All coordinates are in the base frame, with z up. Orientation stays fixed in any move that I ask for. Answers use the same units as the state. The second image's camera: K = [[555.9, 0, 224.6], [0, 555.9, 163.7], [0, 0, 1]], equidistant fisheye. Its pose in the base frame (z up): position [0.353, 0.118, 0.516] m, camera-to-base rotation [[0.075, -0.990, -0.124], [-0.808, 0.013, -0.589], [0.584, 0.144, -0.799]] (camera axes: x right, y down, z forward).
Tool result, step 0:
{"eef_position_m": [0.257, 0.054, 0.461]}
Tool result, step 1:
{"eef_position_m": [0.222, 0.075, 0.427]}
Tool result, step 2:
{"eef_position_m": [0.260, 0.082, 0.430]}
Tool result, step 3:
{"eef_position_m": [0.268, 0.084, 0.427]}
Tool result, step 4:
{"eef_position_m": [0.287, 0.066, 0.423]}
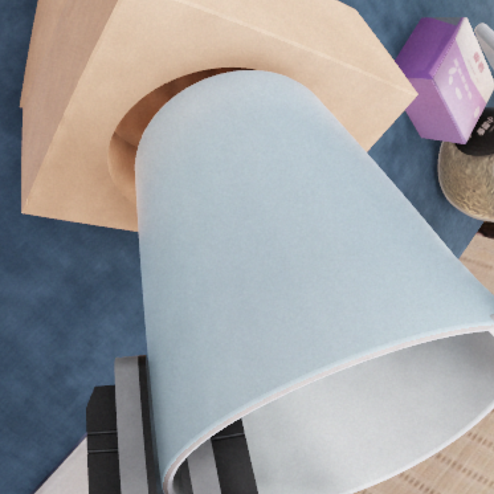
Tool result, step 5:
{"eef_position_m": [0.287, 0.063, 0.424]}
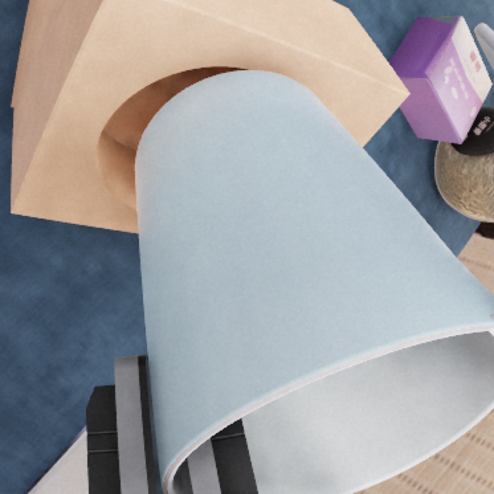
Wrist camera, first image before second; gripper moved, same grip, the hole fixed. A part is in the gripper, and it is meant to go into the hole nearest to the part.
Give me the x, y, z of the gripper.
[0.287, 0.063, 0.424]
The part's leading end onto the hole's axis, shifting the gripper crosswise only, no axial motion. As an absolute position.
[0.282, 0.070, 0.418]
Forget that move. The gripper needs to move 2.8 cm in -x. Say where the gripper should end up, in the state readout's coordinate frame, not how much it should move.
[0.259, 0.063, 0.424]
